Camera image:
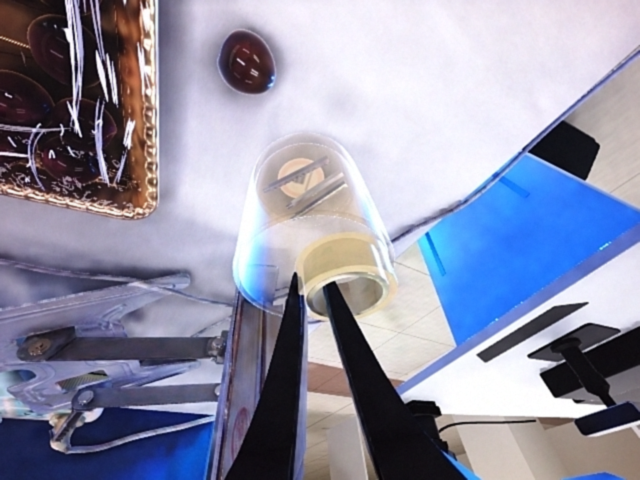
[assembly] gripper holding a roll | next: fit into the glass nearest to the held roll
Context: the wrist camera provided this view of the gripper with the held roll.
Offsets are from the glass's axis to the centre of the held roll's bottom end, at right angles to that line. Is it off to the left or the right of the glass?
right

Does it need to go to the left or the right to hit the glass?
left

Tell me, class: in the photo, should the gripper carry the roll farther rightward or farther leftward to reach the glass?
It should carry it farther leftward.

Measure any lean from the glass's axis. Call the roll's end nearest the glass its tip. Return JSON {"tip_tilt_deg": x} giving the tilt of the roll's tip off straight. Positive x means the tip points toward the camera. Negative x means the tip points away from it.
{"tip_tilt_deg": 3}

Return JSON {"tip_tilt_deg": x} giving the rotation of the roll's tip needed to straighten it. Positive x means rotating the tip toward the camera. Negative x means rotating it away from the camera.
{"tip_tilt_deg": -3}

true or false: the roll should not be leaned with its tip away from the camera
false

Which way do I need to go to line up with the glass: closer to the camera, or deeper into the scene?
Deeper into the scene.

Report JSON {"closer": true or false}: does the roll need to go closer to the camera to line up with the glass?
{"closer": false}

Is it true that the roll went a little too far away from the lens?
No
